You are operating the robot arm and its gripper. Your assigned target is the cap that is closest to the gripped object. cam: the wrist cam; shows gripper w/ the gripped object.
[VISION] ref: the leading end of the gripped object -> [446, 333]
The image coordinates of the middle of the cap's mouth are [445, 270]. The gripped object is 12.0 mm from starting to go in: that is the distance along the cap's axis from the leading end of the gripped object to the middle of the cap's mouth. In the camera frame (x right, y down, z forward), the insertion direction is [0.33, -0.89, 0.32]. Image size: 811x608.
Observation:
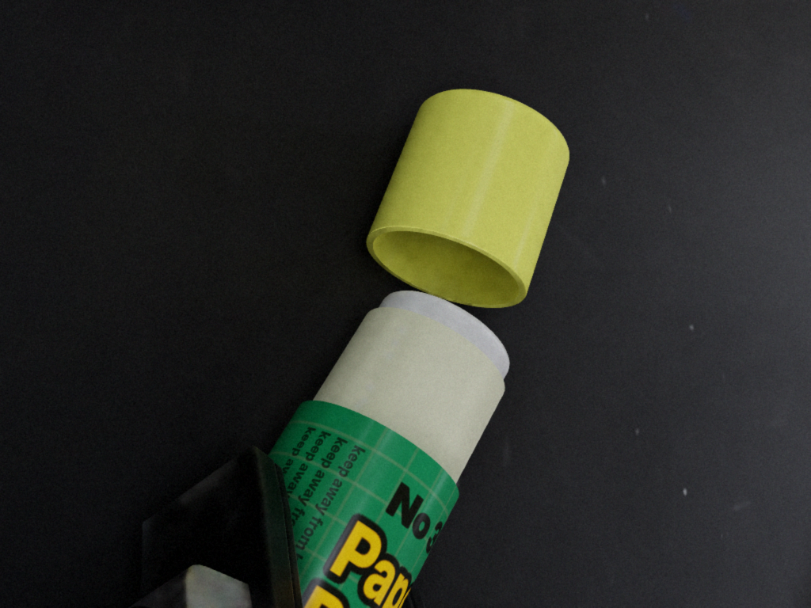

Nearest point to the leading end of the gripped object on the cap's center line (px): [423, 329]
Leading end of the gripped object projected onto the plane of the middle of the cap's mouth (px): [467, 272]
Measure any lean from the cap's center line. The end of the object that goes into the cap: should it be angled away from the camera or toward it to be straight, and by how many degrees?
Toward the camera, 6.6°
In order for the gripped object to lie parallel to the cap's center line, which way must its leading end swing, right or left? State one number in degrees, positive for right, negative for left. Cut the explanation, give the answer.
-9.7
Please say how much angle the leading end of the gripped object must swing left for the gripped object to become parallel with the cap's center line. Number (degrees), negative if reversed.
9.7
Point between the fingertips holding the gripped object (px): [289, 553]
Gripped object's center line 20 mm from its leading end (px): [391, 429]
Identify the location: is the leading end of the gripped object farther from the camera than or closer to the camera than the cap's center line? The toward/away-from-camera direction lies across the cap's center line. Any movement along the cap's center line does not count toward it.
Closer
